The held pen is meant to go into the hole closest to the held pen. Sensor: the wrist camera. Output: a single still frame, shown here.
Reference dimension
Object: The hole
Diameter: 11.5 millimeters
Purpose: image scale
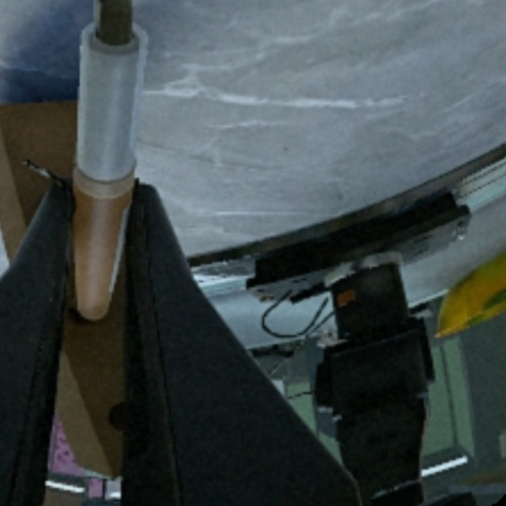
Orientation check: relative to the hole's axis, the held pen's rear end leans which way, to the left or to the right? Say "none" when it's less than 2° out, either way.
Left

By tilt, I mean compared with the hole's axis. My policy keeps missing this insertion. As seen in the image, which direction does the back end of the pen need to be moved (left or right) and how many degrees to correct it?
Right, 18.3 degrees

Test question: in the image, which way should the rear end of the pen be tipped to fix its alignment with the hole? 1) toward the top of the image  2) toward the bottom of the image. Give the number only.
2

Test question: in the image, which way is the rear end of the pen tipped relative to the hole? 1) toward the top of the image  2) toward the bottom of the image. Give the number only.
1

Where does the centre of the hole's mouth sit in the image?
(84, 310)

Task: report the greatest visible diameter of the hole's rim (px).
32

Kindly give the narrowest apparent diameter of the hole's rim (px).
30

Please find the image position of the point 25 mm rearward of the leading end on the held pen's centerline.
(95, 279)

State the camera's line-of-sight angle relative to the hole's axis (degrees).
22.1

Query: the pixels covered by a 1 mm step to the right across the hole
2.8

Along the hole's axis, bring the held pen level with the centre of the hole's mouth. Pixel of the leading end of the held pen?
(83, 312)
